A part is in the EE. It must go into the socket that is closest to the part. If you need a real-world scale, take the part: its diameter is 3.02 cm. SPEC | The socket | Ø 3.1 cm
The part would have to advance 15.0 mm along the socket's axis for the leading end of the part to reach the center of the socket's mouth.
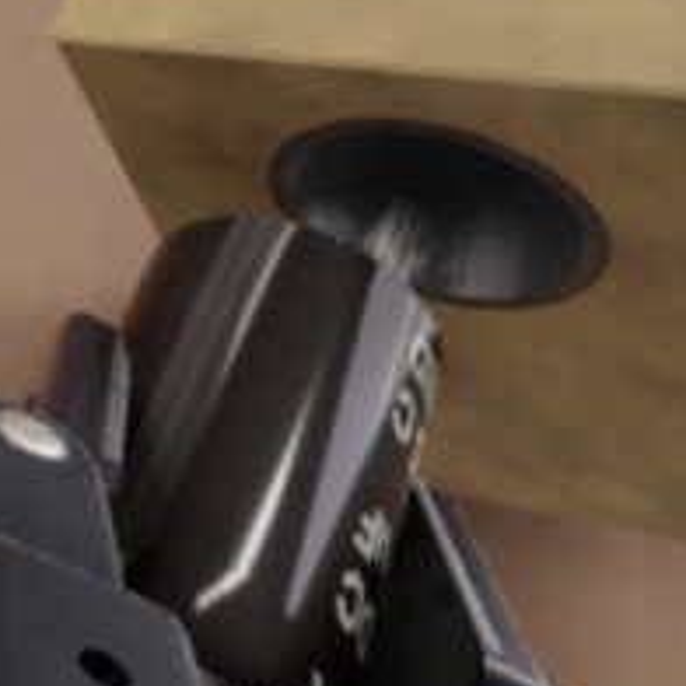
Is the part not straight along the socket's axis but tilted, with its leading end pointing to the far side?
Yes
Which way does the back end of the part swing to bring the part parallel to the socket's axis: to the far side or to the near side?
Far side
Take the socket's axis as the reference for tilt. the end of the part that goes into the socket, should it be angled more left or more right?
left
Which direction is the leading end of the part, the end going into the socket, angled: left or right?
right
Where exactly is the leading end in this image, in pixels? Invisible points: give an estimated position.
(292, 317)
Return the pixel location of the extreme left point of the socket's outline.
(288, 177)
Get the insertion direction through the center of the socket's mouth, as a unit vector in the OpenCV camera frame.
[0.31, -0.77, 0.56]
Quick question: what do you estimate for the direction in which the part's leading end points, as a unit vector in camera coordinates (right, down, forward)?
[0.34, -0.63, 0.70]
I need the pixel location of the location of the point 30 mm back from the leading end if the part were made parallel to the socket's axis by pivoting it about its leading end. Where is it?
(196, 625)
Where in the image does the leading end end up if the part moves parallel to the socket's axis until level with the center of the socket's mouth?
(332, 189)
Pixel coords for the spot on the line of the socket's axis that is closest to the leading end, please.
(399, 352)
